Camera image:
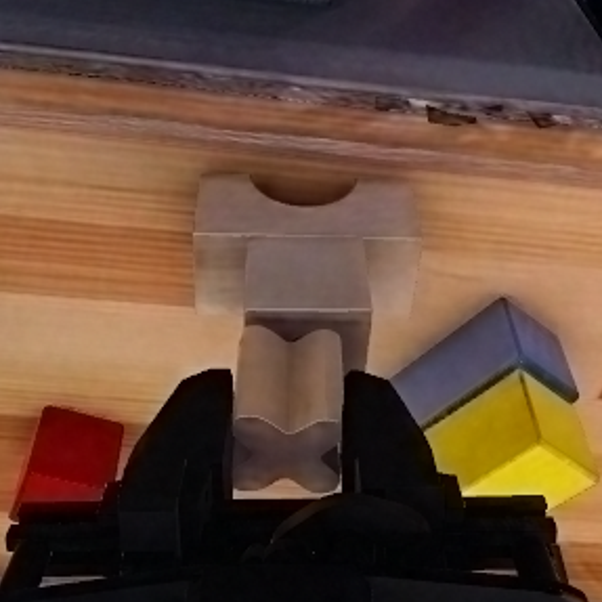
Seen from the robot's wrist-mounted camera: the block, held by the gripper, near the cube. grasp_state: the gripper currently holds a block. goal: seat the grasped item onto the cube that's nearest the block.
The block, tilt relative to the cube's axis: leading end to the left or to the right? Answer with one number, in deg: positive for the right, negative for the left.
1
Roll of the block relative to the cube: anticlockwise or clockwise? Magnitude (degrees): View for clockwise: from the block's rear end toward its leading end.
1 degree clockwise
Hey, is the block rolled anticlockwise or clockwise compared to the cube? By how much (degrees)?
1 degree clockwise
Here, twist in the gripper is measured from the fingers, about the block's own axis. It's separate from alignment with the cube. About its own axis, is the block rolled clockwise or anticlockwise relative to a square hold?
clockwise
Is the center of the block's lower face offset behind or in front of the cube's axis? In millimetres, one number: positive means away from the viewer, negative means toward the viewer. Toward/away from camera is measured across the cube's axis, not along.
-0.4
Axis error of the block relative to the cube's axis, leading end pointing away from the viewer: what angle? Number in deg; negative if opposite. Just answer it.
2
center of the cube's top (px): [306, 354]
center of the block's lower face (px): [288, 364]
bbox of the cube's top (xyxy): [243, 309, 374, 396]
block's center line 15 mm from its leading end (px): [287, 411]
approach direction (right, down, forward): [-0.04, -0.62, 0.78]
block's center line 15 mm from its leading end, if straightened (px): [289, 413]
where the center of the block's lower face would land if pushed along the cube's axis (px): [288, 354]
